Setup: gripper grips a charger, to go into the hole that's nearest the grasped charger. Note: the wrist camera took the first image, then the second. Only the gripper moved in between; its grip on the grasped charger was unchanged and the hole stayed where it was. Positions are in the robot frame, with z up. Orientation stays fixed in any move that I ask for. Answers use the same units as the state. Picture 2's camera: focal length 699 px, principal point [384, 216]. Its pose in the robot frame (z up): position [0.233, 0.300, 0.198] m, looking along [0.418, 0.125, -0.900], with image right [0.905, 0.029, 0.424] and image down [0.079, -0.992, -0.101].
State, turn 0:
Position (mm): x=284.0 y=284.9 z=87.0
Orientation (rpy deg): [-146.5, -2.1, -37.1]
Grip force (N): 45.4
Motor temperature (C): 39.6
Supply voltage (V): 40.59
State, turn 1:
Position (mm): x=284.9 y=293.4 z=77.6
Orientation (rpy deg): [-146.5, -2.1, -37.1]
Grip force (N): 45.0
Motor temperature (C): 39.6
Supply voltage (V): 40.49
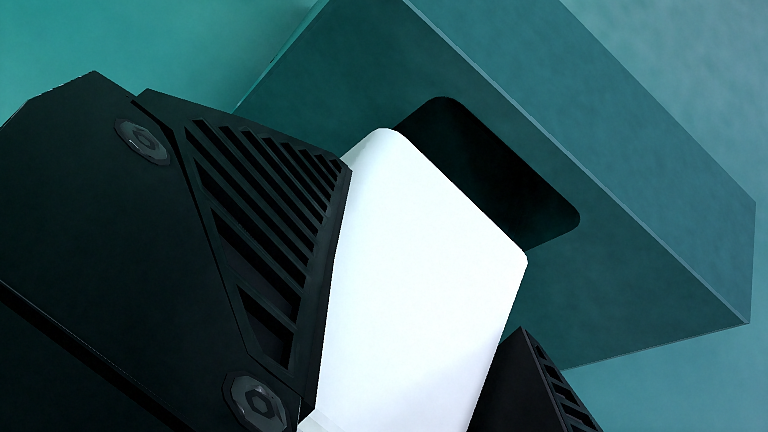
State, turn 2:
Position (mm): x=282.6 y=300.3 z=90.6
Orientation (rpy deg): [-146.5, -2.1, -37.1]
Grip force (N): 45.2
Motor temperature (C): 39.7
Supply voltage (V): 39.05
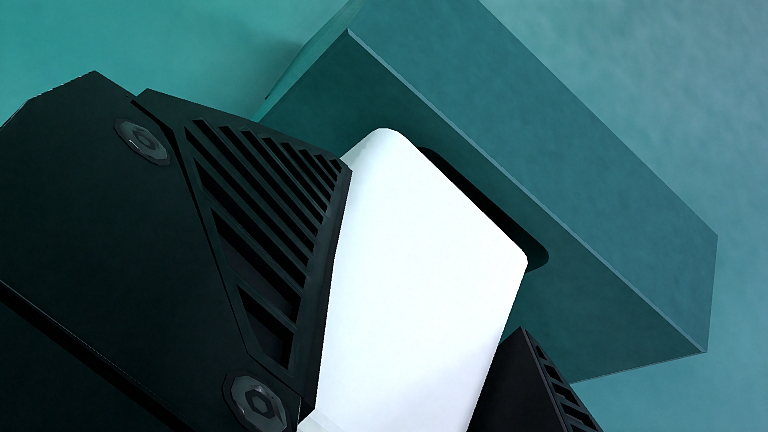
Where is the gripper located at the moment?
x=282.6 y=300.3 z=90.6

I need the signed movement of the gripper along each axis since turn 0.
x=-1.4 y=15.4 z=3.6

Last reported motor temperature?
39.7 C
